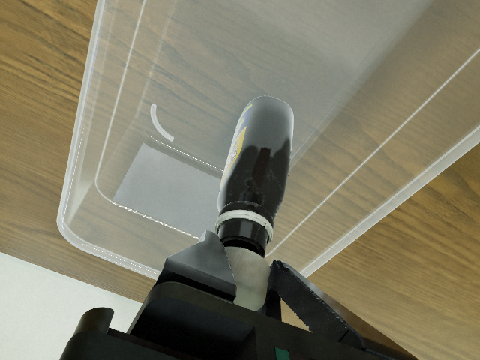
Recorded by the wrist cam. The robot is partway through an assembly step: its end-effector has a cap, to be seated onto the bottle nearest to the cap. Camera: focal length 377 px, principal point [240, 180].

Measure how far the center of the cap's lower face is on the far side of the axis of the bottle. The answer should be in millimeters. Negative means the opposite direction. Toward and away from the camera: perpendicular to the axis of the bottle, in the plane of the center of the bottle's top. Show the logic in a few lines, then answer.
Leading end at [237, 266], bottle at [239, 252]
Gap along the axis ≈ 9.6 mm
Pushed straight on, it lands at [240, 248]
Its miss has a component of 3.6 px to the near side
Scale that way ≈ 1.24 px/mm
Offset = 3.6 / 1.24 = 2.9 mm
Final answer: -2.9
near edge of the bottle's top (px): [242, 236]
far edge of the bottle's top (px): [237, 266]
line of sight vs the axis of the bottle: 55 degrees
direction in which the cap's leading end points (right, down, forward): [0.16, -0.68, 0.72]
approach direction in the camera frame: [0.15, -0.68, 0.71]
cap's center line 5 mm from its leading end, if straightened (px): [235, 275]
